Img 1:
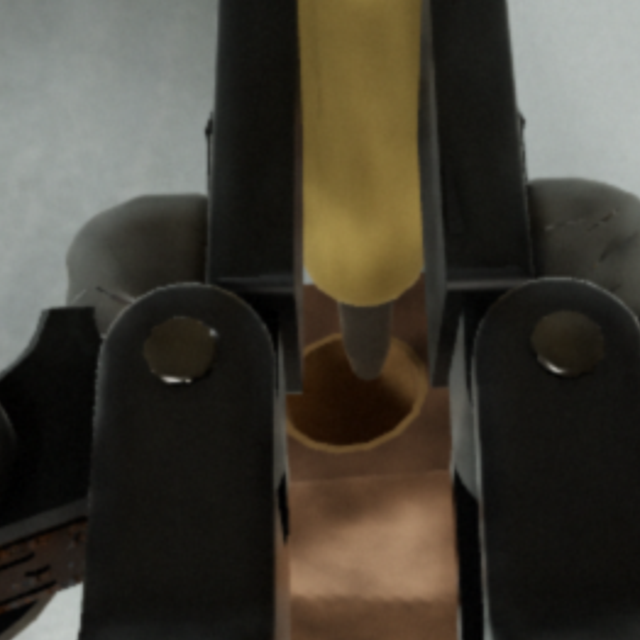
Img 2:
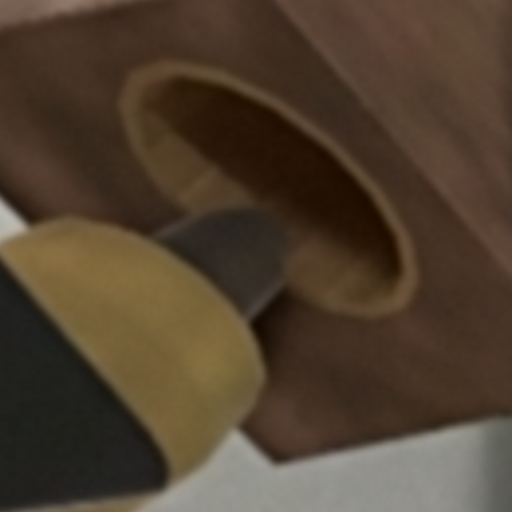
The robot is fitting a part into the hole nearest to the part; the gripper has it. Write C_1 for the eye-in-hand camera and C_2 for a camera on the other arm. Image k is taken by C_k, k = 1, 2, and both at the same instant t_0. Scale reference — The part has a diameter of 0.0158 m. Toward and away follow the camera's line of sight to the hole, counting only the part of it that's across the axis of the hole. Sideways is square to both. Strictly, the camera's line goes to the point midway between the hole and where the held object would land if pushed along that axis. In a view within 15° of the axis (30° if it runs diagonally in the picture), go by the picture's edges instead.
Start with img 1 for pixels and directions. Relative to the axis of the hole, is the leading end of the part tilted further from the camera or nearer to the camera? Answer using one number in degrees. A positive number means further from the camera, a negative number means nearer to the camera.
2

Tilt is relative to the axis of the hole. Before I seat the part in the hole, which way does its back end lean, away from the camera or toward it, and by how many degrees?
Toward the camera, by 2 degrees.

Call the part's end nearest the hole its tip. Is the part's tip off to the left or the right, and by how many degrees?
The left, 8°

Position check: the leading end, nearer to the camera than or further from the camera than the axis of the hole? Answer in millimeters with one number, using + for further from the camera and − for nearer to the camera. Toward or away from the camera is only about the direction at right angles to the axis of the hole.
1.3

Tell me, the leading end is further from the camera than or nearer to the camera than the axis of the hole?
further
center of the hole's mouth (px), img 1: (350,389)
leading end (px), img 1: (368,369)
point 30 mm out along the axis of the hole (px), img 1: (303,215)
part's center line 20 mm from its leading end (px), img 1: (364,256)
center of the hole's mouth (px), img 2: (274,195)
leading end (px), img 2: (269,228)
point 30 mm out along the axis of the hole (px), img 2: (142,316)
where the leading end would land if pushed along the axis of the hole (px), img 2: (273,224)
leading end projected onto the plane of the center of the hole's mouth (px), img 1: (369,375)
